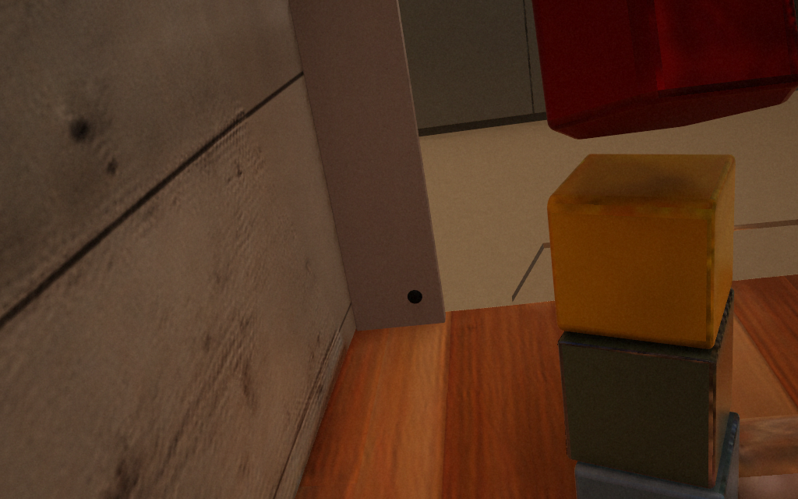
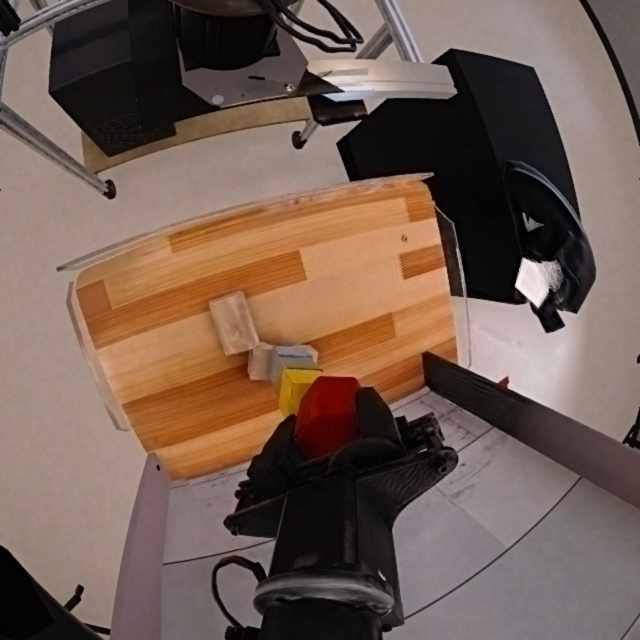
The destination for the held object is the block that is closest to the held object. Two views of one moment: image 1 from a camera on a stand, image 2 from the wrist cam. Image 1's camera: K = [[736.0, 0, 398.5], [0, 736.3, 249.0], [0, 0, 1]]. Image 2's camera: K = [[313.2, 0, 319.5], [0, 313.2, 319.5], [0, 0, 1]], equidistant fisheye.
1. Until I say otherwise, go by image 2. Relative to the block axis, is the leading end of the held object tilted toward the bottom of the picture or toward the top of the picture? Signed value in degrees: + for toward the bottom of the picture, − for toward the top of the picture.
-7
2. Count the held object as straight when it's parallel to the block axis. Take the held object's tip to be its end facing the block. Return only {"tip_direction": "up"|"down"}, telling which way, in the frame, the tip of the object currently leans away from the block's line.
{"tip_direction": "up"}
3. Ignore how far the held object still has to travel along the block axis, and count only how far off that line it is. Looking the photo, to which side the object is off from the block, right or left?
Right
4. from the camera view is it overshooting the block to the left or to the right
to the right
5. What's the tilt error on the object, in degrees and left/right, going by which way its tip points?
21° right
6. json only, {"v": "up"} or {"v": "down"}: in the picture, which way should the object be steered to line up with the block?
{"v": "down"}
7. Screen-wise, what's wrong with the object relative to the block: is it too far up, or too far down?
It's too far up on the screen.
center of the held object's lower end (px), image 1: (670, 117)
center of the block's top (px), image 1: (642, 174)
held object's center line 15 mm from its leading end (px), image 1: (659, 27)
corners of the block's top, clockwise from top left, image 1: (587, 151), (736, 151), (714, 203), (544, 198)
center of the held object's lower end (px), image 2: (335, 402)
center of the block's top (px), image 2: (310, 404)
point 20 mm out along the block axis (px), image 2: (320, 417)
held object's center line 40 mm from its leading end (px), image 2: (334, 443)
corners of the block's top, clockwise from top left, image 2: (292, 382), (334, 384), (327, 424), (286, 424)
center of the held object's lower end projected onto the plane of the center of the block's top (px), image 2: (328, 394)
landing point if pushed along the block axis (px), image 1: (671, 195)
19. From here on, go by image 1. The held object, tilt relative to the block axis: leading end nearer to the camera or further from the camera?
nearer
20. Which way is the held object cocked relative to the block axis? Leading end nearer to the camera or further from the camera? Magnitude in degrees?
nearer, 22°
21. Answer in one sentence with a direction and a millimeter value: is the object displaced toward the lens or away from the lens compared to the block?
It is displaced 12.2 mm toward the lens.
